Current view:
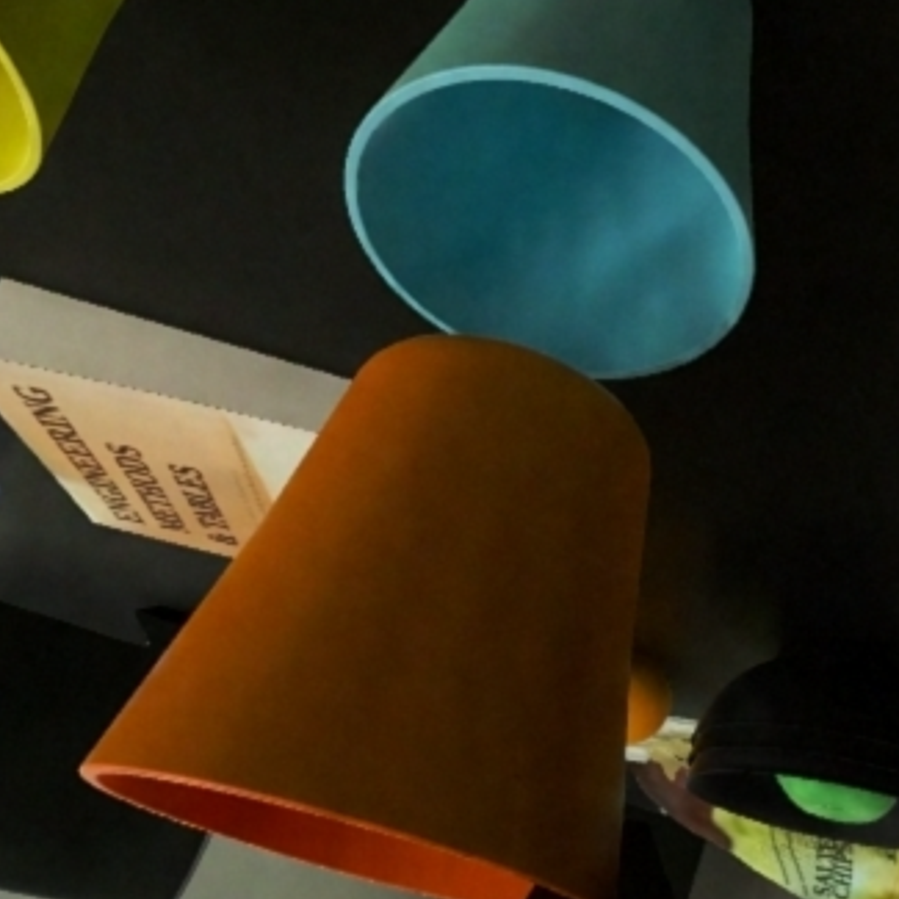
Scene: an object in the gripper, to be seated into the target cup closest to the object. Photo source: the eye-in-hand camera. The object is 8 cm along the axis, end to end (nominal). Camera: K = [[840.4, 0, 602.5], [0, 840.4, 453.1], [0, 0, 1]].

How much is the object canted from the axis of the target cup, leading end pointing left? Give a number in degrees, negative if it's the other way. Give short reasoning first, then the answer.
Leading end at [507, 425]
50 mm back along its center line: [423, 663]
If it were straight, that would be at [429, 670]
The difference has a component of 7.6 px left
At about 5.99 px/mm, that's 7.6 / 5.99 = 1.3 mm
Its back end leans asin(1.3 / 50) = 1° that way, so its leading end points right
So: -1

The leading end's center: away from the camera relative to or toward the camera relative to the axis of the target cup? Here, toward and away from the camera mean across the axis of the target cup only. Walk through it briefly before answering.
Leading end at [507, 425], target cup at [545, 254]
Gap along the axis ≈ 25.8 mm
Pushed straight in, it lands at [539, 326]
Its miss has a component of 69.8 px away from the camera
Scale that way ≈ 3.14 px/mm
Offset = 69.8 / 3.14 = 22.2 mm
So: Away

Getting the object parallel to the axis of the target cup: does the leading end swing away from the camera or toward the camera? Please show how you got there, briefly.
Leading end at [507, 425]
50 mm back along its center line: [423, 663]
If it were straight, that would be at [429, 670]
The difference has a component of 3.9 px toward the camera
At about 1.39 px/mm, that's 3.9 / 1.39 = 2.8 mm
Its back end leans asin(2.8 / 50) = 3° that way, so its leading end points away from the camera
So: Toward

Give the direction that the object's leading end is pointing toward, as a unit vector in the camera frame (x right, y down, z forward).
[0.22, -0.81, 0.54]

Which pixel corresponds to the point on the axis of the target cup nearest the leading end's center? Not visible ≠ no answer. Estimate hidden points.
[510, 361]
